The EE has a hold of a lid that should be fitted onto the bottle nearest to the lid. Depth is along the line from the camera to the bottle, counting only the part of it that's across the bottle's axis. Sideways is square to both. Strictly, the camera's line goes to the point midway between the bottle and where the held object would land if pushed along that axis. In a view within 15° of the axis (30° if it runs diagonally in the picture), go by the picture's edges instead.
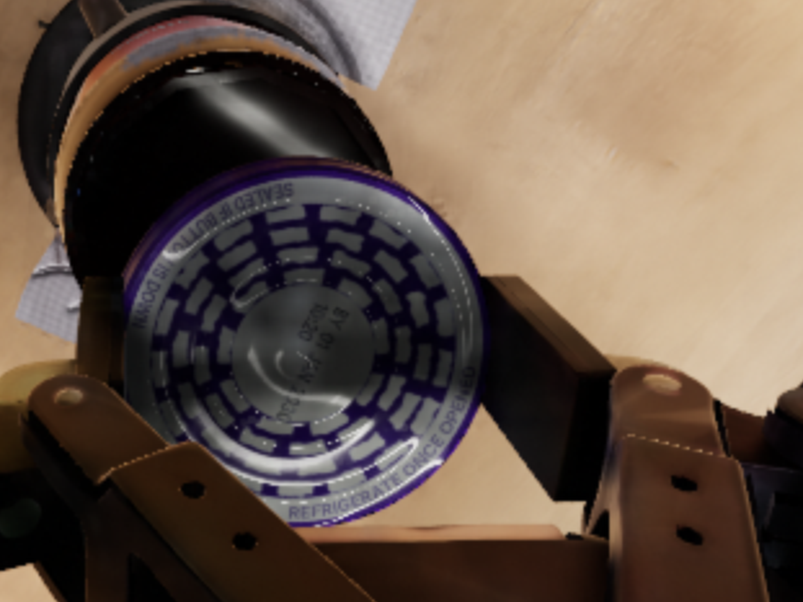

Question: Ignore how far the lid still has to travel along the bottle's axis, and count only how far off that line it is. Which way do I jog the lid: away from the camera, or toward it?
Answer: toward
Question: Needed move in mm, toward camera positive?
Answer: 20.8 mm
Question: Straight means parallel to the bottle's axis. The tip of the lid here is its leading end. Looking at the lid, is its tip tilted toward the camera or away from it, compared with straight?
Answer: away
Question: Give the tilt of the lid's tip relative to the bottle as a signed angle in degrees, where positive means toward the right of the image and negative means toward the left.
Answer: -2°
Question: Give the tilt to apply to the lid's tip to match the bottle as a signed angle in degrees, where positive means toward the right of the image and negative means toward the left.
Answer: +2°
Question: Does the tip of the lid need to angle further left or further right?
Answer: Further right
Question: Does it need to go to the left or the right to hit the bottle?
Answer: left
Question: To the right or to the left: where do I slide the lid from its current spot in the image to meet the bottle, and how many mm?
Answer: To the left, 0.9 mm
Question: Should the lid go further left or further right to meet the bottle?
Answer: left
